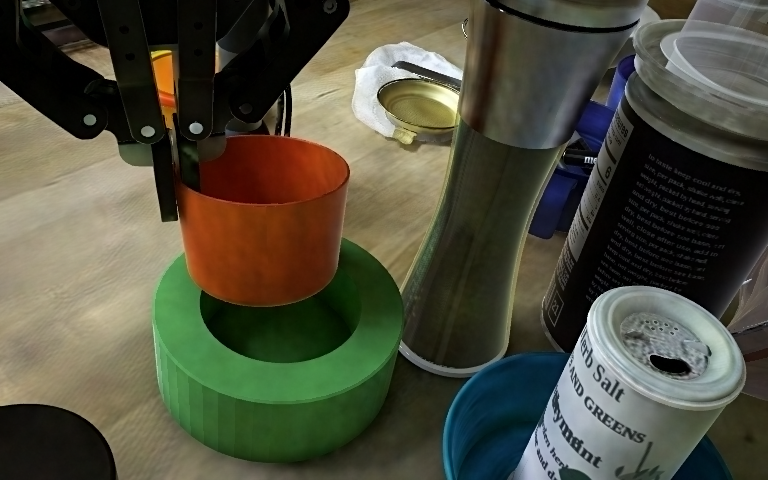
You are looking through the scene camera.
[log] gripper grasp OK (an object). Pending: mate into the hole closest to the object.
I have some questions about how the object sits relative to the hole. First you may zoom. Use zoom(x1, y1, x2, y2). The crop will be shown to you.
zoom(80, 120, 430, 470)
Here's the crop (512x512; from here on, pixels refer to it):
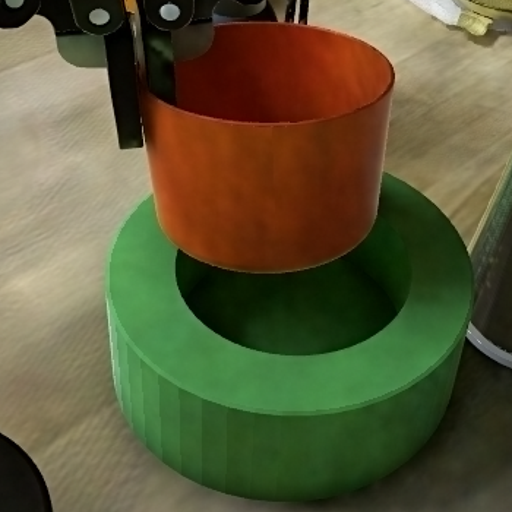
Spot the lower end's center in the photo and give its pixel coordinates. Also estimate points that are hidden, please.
(268, 219)
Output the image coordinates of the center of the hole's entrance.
(296, 264)
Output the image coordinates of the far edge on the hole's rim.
(300, 187)
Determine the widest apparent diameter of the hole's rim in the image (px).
236 px
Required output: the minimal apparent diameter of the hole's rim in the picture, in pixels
168 px
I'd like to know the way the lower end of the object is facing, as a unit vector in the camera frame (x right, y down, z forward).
[-0.08, 0.87, 0.49]
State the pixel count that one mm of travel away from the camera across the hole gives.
2.4
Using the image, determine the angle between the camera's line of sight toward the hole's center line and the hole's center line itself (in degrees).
45 degrees
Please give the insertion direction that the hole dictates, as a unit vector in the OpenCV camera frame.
[-0.15, 0.76, 0.63]
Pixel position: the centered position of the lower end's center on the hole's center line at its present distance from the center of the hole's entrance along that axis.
(297, 251)
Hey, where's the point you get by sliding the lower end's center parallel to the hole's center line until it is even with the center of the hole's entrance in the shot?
(268, 232)
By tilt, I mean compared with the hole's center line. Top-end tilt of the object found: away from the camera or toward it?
The top end is tilted 11° away from the camera.
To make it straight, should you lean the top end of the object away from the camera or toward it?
toward
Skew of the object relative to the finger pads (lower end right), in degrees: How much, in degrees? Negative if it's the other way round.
-3
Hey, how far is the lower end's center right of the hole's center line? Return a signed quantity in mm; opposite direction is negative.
-9.1
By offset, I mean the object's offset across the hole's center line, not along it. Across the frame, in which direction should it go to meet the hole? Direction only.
right
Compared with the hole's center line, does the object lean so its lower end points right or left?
Right
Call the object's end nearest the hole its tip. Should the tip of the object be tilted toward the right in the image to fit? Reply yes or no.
no
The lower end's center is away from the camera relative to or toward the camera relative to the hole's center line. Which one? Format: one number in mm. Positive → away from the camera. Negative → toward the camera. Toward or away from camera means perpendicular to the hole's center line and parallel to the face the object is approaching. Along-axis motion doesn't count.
+13.1
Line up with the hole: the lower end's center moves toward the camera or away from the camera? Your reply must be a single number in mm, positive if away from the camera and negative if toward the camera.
-13.1
